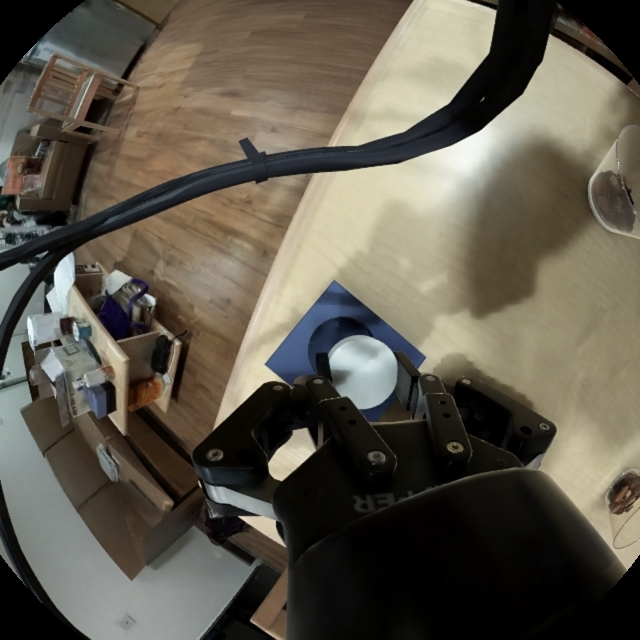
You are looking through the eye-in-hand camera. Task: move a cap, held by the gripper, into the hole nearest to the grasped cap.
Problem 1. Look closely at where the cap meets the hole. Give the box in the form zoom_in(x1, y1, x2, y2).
zoom_in(230, 280, 410, 460)
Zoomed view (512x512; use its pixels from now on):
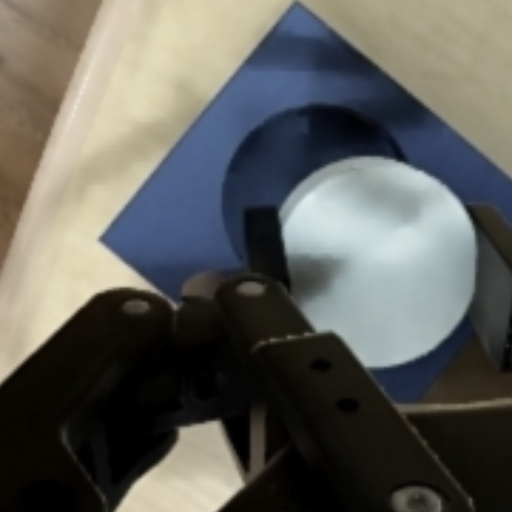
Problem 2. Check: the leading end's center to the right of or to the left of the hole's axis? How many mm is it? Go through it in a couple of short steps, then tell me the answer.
Leading end at [365, 253], hole at [320, 201]
Gap along the axis ≈ 4.4 mm
Pushed straight in, it lands at [362, 251]
Its miss has a component of 42.7 px to the right
Scale that way ≈ 4.28 px/mm
Offset = 42.7 / 4.28 = 10.0 mm
Final answer: Right, 10.0 mm
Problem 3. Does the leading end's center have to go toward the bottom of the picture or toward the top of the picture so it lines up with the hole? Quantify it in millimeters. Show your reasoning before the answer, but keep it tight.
Leading end at [365, 253], hole at [320, 201]
Gap along the axis ≈ 4.4 mm
Pushed straight in, it lands at [362, 251]
Its miss has a component of 50.5 px toward the bottom of the picture
Scale that way ≈ 4.31 px/mm
Offset = 50.5 / 4.31 = 11.7 mm
Final answer: Up, 11.7 mm
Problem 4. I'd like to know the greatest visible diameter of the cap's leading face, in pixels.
194 px
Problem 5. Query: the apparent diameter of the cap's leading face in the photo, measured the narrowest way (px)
184 px
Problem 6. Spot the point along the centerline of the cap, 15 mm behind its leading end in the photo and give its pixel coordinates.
[378, 267]
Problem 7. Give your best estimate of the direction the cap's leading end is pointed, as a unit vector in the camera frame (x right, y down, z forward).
[-0.03, -0.02, 1.00]
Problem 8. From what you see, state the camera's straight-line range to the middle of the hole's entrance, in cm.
18.0 cm
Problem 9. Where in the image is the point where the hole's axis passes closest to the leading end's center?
[322, 202]
